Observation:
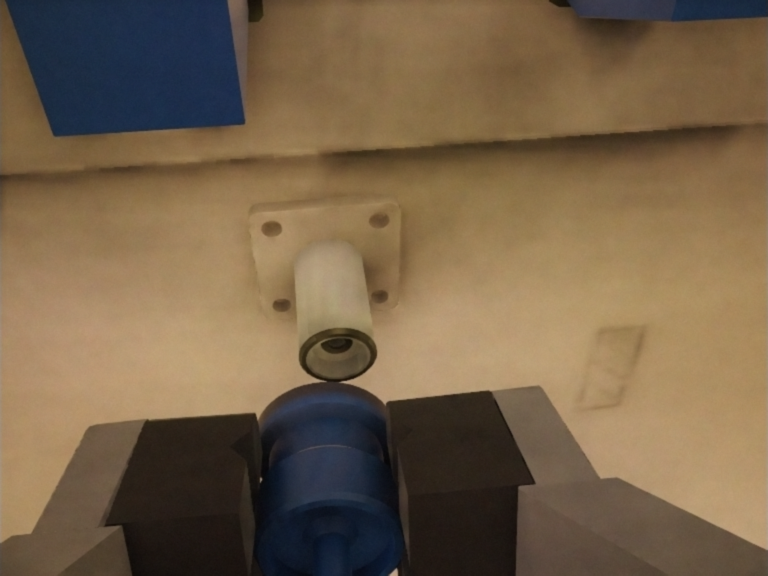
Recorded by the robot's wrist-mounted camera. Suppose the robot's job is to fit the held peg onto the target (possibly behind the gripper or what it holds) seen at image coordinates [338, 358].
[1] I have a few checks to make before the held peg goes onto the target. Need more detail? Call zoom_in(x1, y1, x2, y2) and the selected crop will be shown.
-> zoom_in(200, 210, 560, 570)
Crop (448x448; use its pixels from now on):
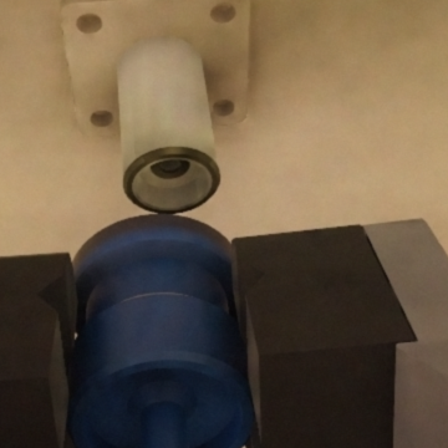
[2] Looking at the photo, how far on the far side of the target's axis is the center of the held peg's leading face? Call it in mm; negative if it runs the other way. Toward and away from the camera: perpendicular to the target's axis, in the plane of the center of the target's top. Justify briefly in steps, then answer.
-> Leading end at [155, 278], target at [172, 185]
Gap along the axis ≈ 6.7 mm
Pushed straight on, it lands at [150, 215]
Its miss has a component of 28.5 px farther from the camera
Scale that way ≈ 7.42 px/mm
Offset = 28.5 / 7.42 = 3.8 mm
So: +3.8
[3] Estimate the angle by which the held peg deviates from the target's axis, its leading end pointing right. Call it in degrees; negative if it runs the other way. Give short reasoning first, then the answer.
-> Leading end at [155, 278]
10 mm back along its center line: [160, 370]
If it were straight, that would be at [164, 388]
The difference has a component of 2.2 px left
At about 13.46 px/mm, that's 2.2 / 13.46 = 0.2 mm
Its back end leans asin(0.2 / 10) = 1° that way, so its leading end points right
So: +1
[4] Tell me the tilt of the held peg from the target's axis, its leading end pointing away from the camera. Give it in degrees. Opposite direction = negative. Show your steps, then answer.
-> If it were straight, the held peg would be seen about 55° from end-on
It's seen about 42° from end-on
Its back end leans 55 - 42 = 13° closer to the camera, so its leading end points farther from the camera
So: +13
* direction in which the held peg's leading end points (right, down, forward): [-0.10, -0.51, 0.85]
